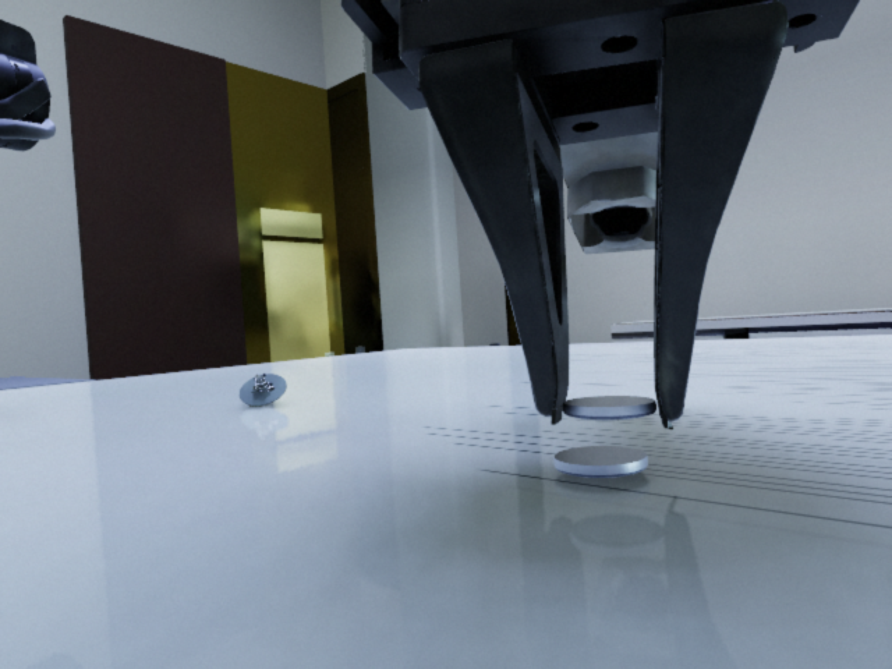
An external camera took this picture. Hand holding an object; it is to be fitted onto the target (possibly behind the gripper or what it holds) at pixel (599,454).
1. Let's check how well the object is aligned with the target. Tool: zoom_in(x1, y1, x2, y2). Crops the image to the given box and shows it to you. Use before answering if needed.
zoom_in(480, 330, 690, 540)
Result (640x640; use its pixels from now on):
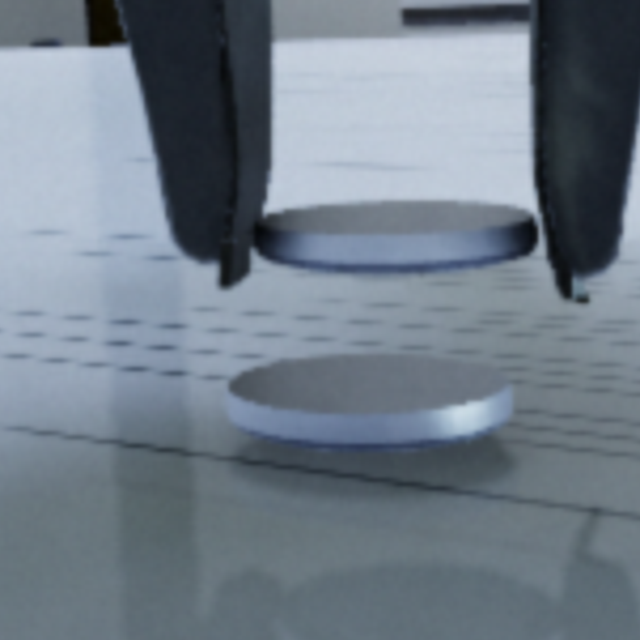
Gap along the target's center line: 8 mm
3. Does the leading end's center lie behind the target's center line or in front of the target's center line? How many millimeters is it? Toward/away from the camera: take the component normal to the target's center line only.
2 mm behind
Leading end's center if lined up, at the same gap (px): [358, 265]
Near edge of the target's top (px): [366, 413]
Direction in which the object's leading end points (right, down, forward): [0.05, 1.00, 0.01]
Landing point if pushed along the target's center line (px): [401, 374]
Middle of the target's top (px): [365, 380]
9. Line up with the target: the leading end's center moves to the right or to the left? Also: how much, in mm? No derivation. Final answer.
3 mm left
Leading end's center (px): [394, 260]
